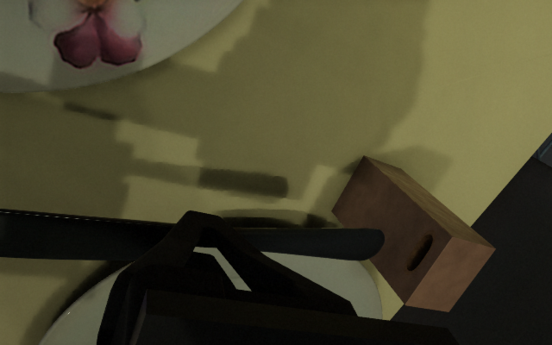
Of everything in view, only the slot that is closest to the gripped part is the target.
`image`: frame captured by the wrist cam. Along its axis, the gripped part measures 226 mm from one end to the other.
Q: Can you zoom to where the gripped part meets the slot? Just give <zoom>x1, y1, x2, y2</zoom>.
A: <zoom>240, 145, 440, 345</zoom>
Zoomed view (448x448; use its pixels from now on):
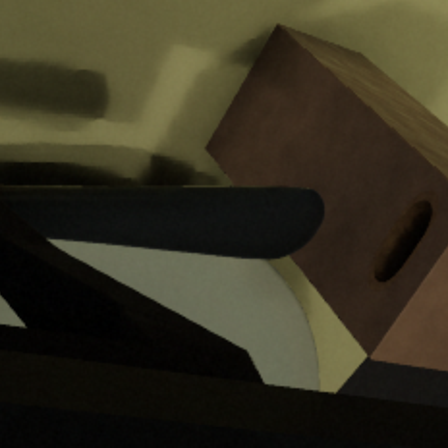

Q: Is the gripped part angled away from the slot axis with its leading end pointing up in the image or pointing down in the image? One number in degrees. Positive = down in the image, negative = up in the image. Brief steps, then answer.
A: Leading end at (318, 225)
50 mm back along its center line: (155, 219)
If it were straight, that would be at (151, 185)
The difference has a component of 31.4 px down in the image
At about 4.7 px/mm, that's 31.4 / 4.7 = 6.7 mm
Its back end leans asin(6.7 / 50) = 8° that way, so its leading end points up in the image
Answer: -8

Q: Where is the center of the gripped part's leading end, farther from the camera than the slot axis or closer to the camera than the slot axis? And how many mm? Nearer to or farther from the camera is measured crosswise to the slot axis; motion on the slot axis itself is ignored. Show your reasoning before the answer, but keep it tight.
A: Leading end at (318, 225), slot at (402, 241)
Gap along the axis ≈ 25.0 mm
Pushed straight in, it lands at (390, 242)
Its miss has a component of 11.4 px farther from the camera
Scale that way ≈ 3.15 px/mm
Offset = 11.4 / 3.15 = 3.6 mm
Answer: farther, 3.6 mm

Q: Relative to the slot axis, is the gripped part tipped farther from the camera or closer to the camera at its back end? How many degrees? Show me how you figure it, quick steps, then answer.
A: If it were straight, the gripped part would be seen about 46° from end-on
It's seen about 43° from end-on
Its back end leans 46 - 43 = 3° closer to the camera, so its leading end points farther from the camera
Answer: closer, 3 degrees
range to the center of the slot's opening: 26.7 cm
